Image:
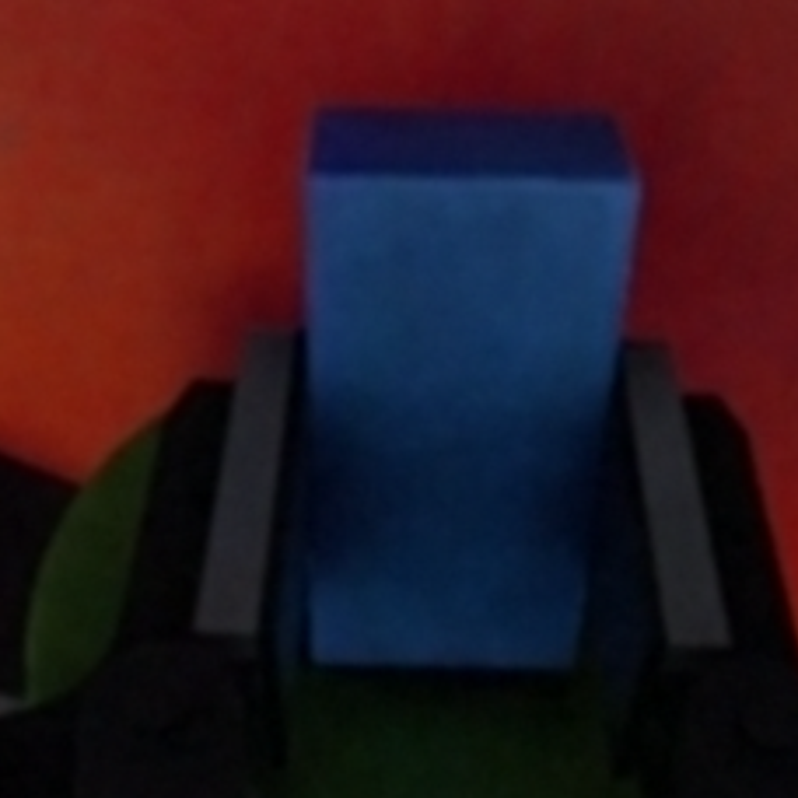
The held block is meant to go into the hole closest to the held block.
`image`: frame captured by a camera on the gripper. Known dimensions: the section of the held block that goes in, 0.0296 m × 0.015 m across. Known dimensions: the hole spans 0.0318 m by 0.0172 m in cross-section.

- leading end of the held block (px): (440, 621)
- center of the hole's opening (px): (433, 619)
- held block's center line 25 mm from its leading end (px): (449, 450)
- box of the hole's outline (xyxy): [293, 544, 568, 700]
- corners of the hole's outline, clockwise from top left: (308, 544), (560, 578), (568, 700), (293, 664)
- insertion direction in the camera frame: [-0.16, 0.76, 0.63]
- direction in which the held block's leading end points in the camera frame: [-0.03, 0.86, 0.51]
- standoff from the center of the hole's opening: 3 mm
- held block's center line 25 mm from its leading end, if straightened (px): (483, 476)
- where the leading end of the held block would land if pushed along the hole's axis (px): (435, 637)

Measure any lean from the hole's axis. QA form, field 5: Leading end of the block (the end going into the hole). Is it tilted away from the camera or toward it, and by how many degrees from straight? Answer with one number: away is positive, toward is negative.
-6°

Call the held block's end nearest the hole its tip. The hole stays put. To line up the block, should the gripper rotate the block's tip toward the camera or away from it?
Rotate the tip 6° away from the camera.

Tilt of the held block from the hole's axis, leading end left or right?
right

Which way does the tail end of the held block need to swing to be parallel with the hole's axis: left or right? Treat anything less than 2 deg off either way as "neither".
right

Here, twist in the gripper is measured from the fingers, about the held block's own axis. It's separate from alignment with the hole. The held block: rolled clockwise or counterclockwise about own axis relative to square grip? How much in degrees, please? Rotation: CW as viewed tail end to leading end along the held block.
0 deg

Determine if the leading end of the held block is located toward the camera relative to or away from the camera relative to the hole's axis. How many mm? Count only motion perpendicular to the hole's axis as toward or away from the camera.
2 mm toward

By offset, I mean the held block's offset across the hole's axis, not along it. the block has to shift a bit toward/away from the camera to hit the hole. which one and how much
away, 2 mm
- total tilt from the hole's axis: 12 deg
